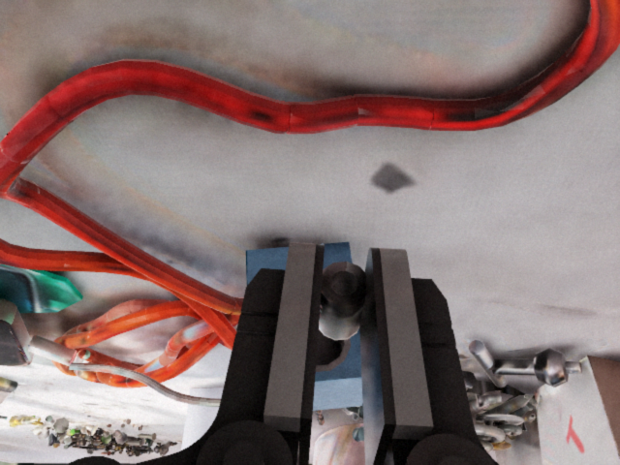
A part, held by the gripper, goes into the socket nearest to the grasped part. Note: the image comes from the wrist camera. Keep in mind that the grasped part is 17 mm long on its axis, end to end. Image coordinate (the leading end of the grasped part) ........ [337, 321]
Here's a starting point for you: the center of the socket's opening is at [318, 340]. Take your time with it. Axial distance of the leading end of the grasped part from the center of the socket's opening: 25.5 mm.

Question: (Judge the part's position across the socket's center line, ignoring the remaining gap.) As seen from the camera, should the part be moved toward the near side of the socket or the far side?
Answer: far
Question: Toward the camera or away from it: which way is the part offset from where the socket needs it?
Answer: Toward
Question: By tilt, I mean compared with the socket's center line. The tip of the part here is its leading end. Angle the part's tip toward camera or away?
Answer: away
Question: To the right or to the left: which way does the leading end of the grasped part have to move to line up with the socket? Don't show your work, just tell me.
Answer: Left
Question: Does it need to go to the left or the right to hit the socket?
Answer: left
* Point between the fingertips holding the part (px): [343, 303]
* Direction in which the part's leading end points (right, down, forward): [-0.02, 0.60, 0.80]
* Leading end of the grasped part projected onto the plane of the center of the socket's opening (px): [334, 359]
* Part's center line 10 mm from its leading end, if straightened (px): [339, 303]
